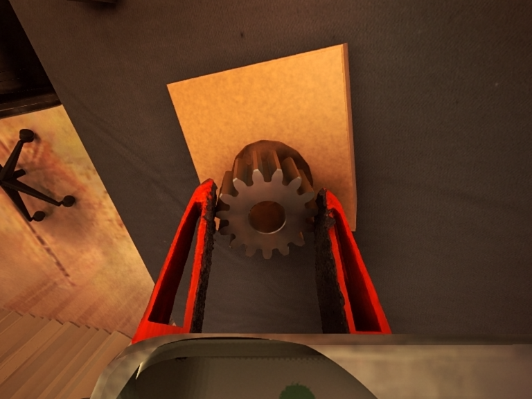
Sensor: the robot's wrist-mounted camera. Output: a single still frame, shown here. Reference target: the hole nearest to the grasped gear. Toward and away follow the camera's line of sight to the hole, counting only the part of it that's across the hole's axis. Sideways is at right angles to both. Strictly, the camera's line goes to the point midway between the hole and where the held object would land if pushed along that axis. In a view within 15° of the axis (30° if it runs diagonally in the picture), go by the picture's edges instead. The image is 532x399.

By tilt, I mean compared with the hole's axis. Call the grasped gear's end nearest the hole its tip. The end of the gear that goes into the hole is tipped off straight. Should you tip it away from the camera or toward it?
toward

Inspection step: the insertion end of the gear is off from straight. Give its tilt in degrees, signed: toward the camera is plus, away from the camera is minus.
-14°

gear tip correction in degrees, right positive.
16

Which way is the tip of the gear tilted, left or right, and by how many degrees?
Left, 16 degrees

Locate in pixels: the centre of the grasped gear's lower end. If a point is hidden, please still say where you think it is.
[264, 191]

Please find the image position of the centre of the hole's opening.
[270, 180]

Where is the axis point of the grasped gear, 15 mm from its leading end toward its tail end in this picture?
[266, 206]

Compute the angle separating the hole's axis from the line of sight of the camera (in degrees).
31 deg

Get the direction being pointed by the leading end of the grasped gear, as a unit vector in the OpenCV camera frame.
[-0.06, -0.44, 0.89]

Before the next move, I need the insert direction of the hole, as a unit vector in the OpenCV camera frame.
[0.30, -0.49, 0.82]

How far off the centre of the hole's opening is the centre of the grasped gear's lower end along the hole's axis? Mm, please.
12 mm

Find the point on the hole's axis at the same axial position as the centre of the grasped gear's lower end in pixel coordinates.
[263, 191]

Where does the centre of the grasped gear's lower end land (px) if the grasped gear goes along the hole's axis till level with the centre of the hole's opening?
[271, 180]
